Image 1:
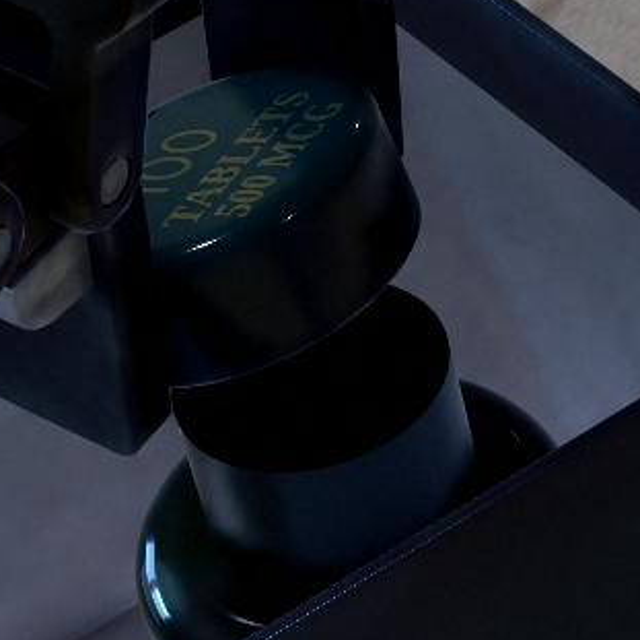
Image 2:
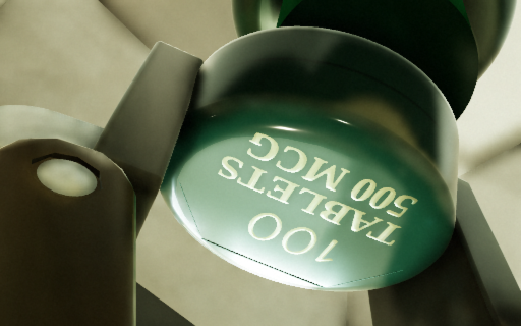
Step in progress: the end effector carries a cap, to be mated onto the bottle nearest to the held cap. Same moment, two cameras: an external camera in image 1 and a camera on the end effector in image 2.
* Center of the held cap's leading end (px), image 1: [256, 279]
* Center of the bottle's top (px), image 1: [310, 372]
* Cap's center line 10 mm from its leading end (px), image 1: [219, 205]
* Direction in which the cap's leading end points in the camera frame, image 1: [0.39, 0.78, 0.48]
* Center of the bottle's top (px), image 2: [369, 76]
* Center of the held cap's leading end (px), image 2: [318, 133]
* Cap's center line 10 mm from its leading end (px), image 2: [303, 186]
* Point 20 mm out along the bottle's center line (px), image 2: [370, 156]
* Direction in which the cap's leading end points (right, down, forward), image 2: [0.25, -0.75, 0.61]
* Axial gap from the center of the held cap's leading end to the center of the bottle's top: 8 mm
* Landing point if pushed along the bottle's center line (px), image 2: [321, 106]
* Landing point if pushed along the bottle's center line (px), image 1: [270, 330]

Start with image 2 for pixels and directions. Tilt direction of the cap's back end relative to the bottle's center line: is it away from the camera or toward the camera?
Away

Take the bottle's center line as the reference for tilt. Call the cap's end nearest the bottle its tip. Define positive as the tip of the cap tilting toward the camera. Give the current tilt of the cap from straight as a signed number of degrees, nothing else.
12.7

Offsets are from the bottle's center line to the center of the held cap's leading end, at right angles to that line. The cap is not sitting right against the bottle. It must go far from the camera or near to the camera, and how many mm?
Near to the camera, by 6 mm.

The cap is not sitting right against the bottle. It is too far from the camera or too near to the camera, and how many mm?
Too far from the camera, by 6 mm.

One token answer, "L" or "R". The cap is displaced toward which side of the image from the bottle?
L

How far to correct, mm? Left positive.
-7 mm

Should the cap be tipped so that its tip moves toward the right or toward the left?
Its tip should move toward the left.

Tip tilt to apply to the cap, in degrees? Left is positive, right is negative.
+7.7°

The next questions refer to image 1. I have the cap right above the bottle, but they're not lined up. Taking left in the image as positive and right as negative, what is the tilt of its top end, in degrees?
9.3°

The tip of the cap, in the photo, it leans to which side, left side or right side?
right

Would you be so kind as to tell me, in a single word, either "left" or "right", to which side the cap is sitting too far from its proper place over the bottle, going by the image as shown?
left

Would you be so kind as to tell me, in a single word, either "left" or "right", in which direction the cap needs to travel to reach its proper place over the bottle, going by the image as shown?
right
